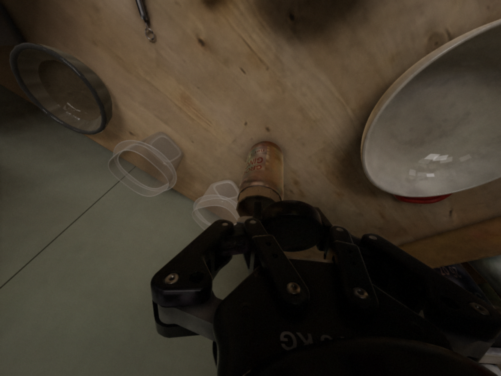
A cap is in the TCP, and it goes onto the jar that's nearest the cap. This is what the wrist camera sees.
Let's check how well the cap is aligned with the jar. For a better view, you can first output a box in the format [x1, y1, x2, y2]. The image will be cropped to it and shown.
[200, 40, 410, 250]
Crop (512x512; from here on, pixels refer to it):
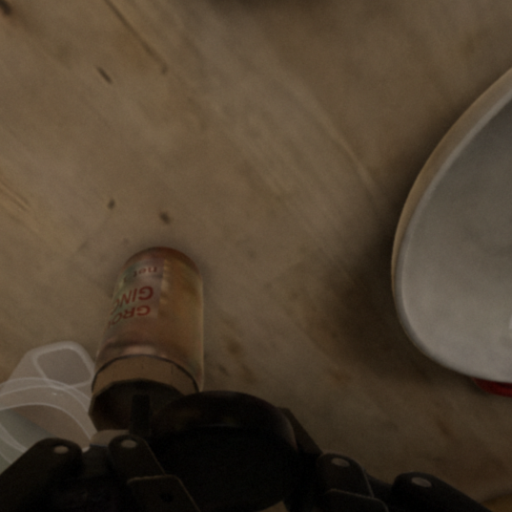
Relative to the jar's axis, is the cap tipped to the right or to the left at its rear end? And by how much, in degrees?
right, 1°
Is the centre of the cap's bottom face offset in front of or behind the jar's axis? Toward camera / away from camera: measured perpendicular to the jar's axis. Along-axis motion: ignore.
in front
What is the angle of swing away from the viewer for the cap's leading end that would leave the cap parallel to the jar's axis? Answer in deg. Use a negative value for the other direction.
-1
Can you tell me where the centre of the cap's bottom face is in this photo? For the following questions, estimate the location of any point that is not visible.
(217, 440)
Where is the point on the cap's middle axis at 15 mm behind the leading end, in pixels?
(220, 478)
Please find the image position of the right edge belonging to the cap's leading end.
(292, 443)
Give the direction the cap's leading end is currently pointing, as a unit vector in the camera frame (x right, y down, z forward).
[0.11, -0.66, 0.75]
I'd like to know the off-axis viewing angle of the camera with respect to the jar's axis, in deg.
50°
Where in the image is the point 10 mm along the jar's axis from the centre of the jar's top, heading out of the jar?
(140, 437)
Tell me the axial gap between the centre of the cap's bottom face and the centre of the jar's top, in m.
0.0159 m
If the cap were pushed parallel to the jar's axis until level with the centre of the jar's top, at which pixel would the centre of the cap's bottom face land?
(215, 404)
